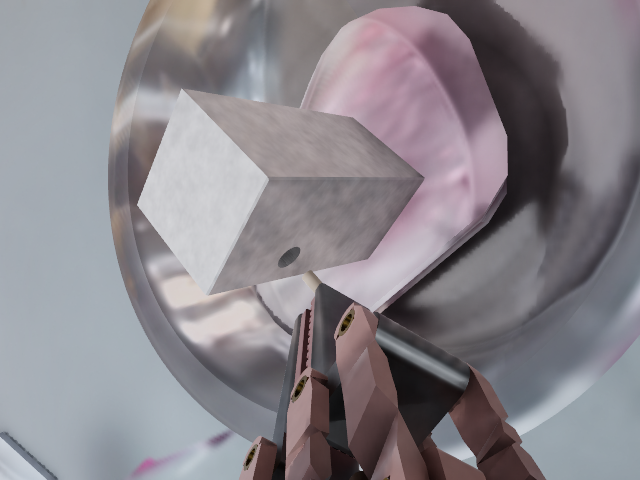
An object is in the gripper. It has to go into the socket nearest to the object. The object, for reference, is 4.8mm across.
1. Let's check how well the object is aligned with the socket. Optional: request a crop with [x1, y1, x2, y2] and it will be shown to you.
[230, 210, 330, 310]
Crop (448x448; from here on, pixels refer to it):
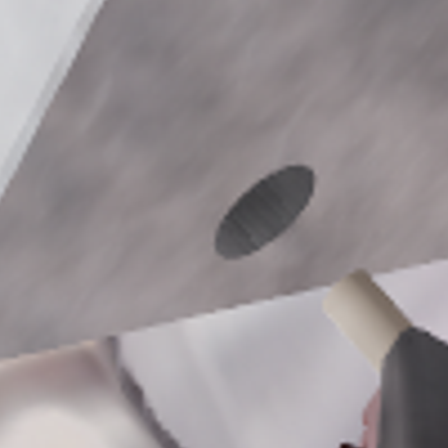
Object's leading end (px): (344, 291)
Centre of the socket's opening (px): (265, 212)
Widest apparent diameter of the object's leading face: 58 px
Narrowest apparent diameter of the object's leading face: 22 px
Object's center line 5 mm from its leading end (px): (382, 333)
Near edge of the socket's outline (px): (246, 191)
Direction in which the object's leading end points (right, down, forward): [-0.62, -0.66, 0.41]
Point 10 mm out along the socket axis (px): (342, 297)

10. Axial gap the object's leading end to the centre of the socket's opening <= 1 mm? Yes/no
No
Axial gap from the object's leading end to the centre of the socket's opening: 6.0 mm
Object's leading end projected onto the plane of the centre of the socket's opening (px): (301, 242)
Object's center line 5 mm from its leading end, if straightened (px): (382, 332)

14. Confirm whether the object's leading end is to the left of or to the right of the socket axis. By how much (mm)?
Right, 0.5 mm

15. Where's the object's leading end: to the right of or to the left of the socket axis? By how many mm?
Right, 0.5 mm

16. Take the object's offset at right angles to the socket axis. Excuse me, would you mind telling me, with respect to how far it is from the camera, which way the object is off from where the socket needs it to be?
Too far from the camera

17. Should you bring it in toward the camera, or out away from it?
In toward the camera
